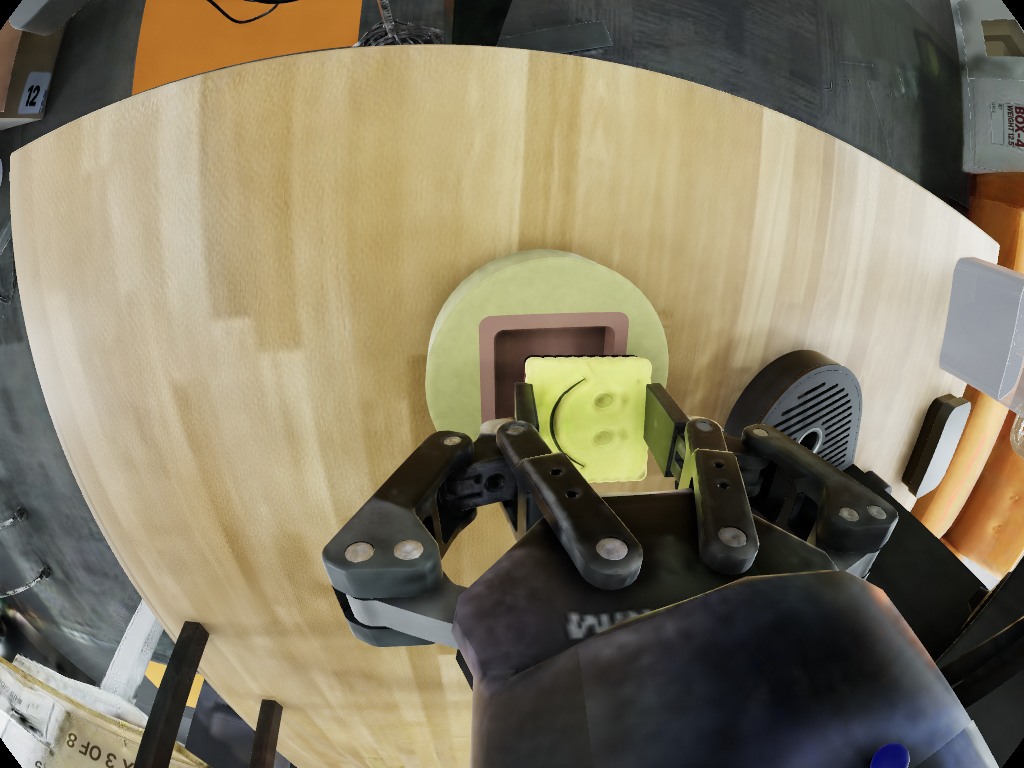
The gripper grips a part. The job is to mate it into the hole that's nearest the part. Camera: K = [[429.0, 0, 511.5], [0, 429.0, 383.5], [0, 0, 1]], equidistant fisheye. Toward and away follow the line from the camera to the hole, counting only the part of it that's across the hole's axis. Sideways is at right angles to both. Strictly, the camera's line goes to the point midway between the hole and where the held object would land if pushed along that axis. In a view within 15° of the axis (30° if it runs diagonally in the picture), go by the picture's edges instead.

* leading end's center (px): (581, 413)
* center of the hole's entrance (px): (554, 385)
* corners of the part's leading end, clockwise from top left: (522, 354), (638, 354), (634, 467), (523, 470)
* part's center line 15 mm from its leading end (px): (587, 420)
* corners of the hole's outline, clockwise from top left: (493, 330), (615, 325), (605, 433), (495, 442)
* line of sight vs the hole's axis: 28°
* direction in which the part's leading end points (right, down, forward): [0.00, -0.12, 0.99]
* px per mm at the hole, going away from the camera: 2.0
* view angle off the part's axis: 14°
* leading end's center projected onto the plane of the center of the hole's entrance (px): (574, 401)
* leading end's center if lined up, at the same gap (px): (560, 397)
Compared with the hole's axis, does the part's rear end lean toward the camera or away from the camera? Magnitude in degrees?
19° toward
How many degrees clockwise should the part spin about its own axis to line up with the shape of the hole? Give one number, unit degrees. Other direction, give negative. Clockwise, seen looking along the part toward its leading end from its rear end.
-1
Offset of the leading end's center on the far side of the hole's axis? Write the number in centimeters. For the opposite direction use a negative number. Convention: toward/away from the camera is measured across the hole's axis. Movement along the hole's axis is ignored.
1.24
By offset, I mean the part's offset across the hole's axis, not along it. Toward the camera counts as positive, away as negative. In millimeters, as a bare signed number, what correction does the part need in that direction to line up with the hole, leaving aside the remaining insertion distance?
12.4
